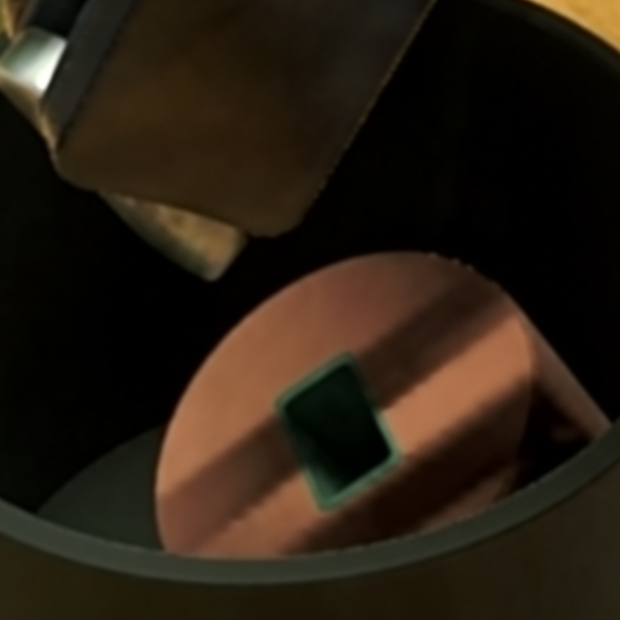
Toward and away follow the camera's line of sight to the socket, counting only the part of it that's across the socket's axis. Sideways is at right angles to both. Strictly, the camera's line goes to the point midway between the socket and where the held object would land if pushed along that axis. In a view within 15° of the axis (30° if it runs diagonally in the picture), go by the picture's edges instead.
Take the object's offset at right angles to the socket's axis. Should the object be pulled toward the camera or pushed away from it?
pushed

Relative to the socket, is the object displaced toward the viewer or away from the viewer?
Toward the viewer

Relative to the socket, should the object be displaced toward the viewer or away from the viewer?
Away from the viewer

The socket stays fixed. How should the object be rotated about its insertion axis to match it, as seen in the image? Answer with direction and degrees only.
clockwise 25 degrees

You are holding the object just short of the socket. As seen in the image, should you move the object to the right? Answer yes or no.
No

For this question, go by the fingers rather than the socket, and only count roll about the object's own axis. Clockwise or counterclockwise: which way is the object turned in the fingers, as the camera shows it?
counterclockwise
